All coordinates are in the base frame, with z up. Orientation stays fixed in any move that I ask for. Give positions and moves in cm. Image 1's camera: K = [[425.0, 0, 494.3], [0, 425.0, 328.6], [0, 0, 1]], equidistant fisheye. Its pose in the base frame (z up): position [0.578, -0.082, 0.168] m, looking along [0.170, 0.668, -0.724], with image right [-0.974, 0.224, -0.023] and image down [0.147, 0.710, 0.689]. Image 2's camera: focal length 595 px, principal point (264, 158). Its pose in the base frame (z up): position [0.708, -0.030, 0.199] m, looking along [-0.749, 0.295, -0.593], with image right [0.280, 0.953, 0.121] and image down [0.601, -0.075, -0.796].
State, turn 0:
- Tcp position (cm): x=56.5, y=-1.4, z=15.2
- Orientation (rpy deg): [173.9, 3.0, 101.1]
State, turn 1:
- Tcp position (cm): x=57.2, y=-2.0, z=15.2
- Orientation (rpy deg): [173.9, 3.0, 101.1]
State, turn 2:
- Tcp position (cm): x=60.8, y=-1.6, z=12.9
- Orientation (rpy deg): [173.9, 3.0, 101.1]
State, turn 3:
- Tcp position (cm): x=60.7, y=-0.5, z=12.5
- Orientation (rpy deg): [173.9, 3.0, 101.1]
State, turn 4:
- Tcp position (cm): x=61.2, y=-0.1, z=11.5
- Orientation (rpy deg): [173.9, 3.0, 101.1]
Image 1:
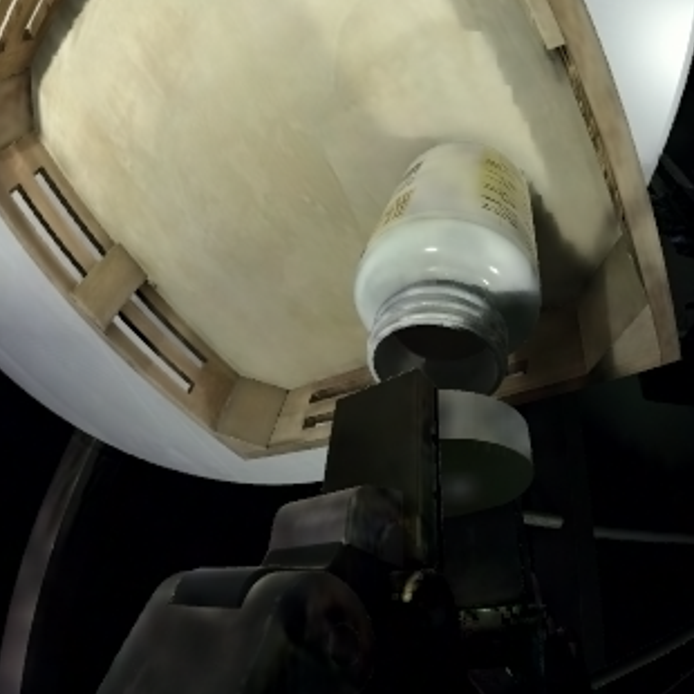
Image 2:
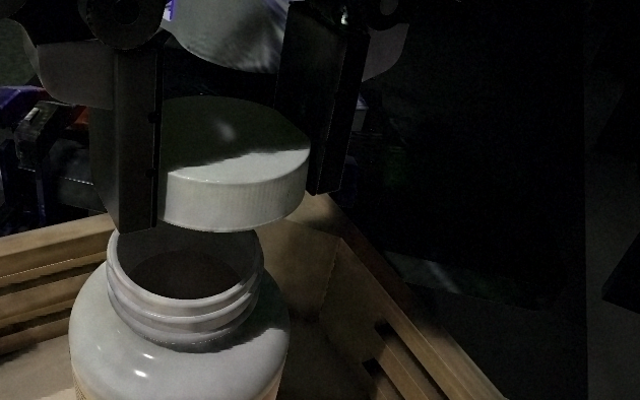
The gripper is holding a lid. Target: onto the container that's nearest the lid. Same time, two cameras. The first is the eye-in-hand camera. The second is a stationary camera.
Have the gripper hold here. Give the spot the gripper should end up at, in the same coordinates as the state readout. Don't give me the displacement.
x=61.2, y=-0.1, z=11.5
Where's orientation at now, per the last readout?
[173.9, 3.0, 101.1]
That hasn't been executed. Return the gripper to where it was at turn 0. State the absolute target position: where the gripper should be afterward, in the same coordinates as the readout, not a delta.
x=56.5, y=-1.4, z=15.2
